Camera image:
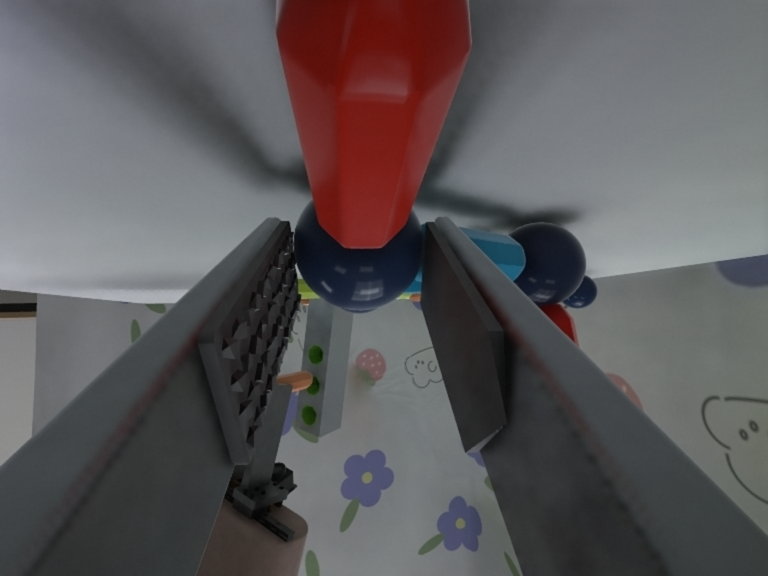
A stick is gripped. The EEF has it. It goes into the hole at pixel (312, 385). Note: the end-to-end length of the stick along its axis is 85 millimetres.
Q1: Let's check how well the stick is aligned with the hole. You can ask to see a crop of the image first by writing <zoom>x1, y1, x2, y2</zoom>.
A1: <zoom>270, 330, 370, 430</zoom>
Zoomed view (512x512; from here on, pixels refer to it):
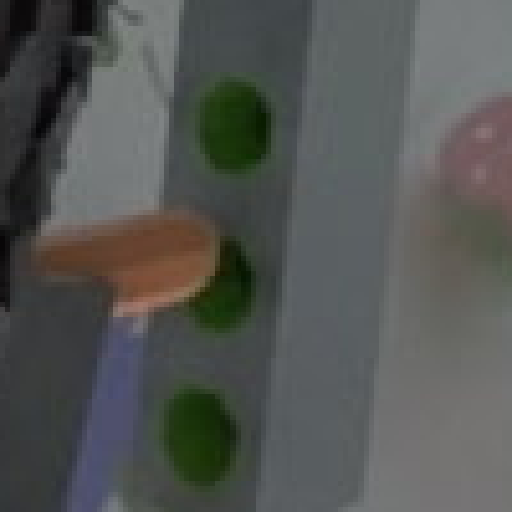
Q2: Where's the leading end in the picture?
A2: [201, 248]
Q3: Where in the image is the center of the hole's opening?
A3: [216, 282]
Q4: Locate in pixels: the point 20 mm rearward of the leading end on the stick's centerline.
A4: [129, 265]
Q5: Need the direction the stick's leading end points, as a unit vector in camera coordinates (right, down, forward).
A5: [0.52, 0.06, 0.85]
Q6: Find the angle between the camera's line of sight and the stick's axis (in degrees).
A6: 45
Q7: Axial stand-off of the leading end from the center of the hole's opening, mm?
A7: 14 mm
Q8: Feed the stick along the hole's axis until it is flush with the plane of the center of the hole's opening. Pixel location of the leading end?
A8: [247, 236]
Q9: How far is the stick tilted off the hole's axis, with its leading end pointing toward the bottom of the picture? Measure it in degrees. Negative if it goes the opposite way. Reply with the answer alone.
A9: 0
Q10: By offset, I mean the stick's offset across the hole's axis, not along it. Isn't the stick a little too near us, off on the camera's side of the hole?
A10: Yes
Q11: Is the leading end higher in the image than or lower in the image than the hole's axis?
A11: higher
